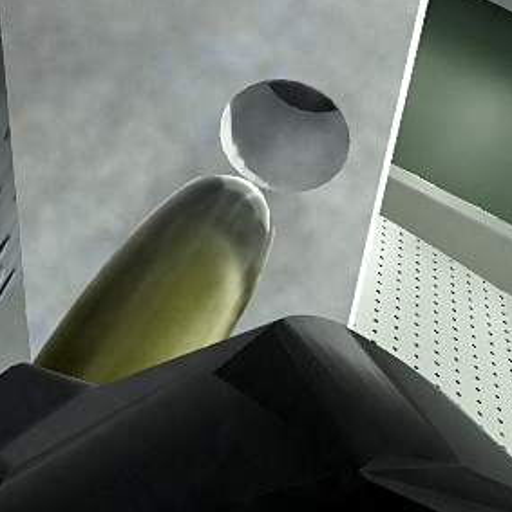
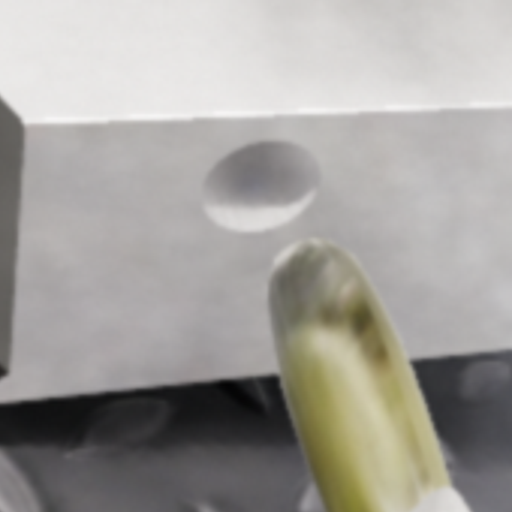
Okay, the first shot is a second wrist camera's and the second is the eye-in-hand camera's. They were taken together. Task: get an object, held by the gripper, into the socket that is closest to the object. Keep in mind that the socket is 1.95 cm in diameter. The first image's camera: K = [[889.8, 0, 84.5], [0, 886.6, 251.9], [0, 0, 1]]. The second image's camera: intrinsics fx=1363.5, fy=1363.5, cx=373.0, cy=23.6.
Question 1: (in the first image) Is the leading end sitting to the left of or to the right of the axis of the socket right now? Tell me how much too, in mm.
Left, 2.4 mm
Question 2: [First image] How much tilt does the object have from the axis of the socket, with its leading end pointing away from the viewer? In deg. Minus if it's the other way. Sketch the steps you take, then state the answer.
Leading end at [235, 203]
30 mm back along its center line: [139, 339]
If it were straight, that would be at [172, 338]
The difference has a component of 16.7 px away from the viewer
At about 5.52 px/mm, that's 16.7 / 5.52 = 3.0 mm
Its tail end leans asin(3.0 / 30) = 6° that way, so its leading end points toward the viewer
=> -6
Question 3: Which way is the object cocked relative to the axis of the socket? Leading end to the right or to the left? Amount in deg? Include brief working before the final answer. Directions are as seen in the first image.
Leading end at [235, 203]
30 mm back along its center line: [139, 339]
If it were straight, that would be at [172, 338]
The difference has a component of 29.8 px to the left
At about 8.15 px/mm, that's 29.8 / 8.15 = 3.7 mm
Its tail end leans asin(3.7 / 30) = 7° that way, so its leading end points to the right
=> Right, 7°
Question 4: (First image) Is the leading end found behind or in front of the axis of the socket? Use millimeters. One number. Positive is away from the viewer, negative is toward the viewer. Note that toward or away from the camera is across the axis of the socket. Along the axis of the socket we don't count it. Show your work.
The first image: leading end at [235, 203], socket at [283, 138]
The second image: leading end at [304, 257], socket at [261, 187]
Let g be the gap along the axis, d the offset away from the first image's camera, and s the offset to the right in the first image
s ≈ -2.4 mm
In the first image it looks 11.2 mm out along the axis: 0.53 g + 0.85 d + 0.01 s = 11.2
In the second image it looks 2.9 mm across the axis (right is positive): 0.8 d + 0.6 s = 2.9
Solving: g = 12.5 mm, d = 5.4 mm
=> 5.4
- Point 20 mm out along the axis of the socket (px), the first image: [250, 211]
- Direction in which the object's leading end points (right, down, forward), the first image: [0.50, -0.60, 0.62]
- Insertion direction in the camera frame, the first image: [0.38, -0.59, 0.71]
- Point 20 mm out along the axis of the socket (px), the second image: [291, 278]
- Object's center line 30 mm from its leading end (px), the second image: [365, 428]
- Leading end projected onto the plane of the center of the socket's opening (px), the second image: [285, 202]
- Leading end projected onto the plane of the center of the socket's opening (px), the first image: [256, 159]
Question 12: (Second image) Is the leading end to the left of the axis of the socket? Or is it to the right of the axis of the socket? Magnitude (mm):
Right, 2.9 mm
